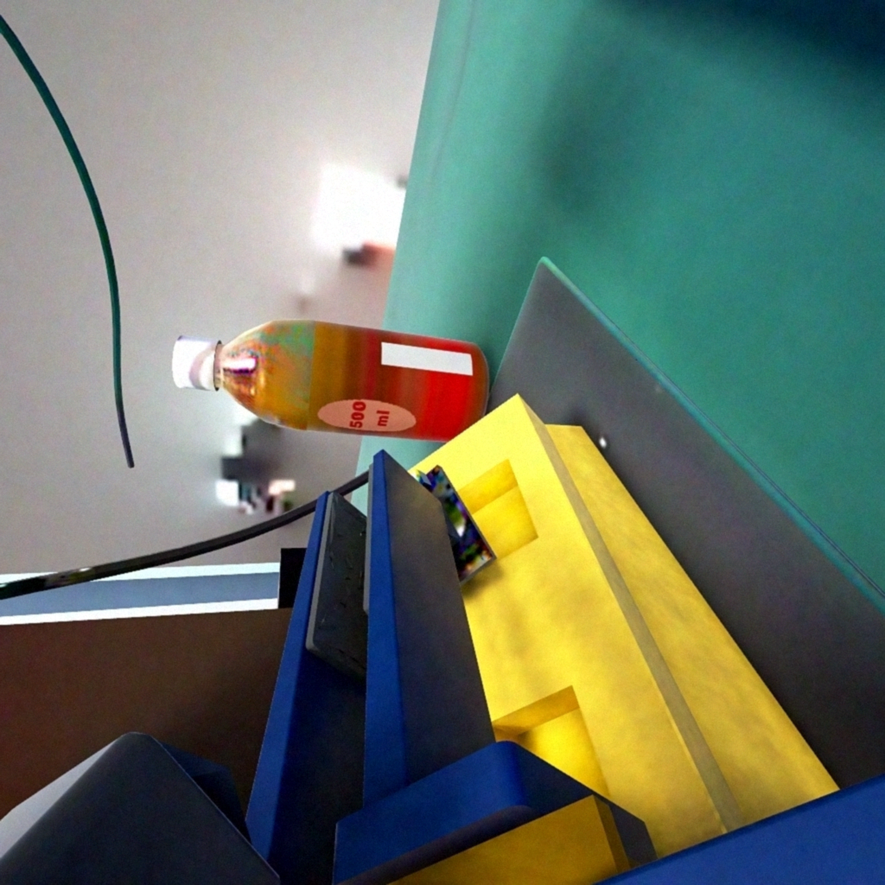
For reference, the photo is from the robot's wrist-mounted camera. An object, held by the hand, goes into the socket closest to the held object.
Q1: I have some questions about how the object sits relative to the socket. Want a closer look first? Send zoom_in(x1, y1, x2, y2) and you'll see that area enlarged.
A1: zoom_in(270, 350, 620, 700)
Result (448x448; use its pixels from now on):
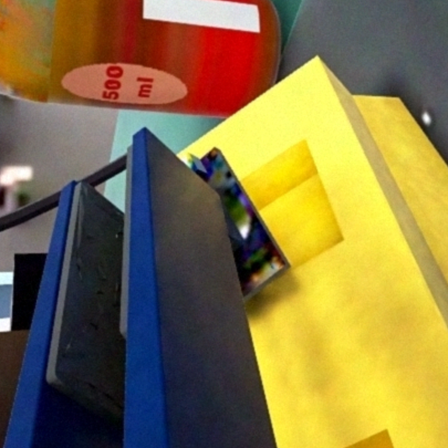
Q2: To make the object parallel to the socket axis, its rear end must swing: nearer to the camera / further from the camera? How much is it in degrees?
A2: further, 17°
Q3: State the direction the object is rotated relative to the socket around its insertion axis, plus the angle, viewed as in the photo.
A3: counterclockwise, 8°
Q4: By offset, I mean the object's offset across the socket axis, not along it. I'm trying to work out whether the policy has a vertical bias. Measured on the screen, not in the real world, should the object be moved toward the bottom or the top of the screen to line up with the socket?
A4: Top
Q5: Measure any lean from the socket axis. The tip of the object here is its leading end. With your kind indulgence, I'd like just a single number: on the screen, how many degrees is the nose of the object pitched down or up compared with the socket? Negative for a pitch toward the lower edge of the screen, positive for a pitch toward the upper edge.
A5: +8°
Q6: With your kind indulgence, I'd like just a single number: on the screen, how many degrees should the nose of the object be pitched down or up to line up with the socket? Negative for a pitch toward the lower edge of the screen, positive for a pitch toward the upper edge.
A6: -8°
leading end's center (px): (198, 248)
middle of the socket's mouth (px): (266, 219)
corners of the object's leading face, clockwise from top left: (121, 234), (220, 149), (291, 266), (174, 356)
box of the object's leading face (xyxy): [121, 149, 291, 356]
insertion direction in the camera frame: [0.61, 0.54, 0.58]
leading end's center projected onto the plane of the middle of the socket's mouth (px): (239, 275)
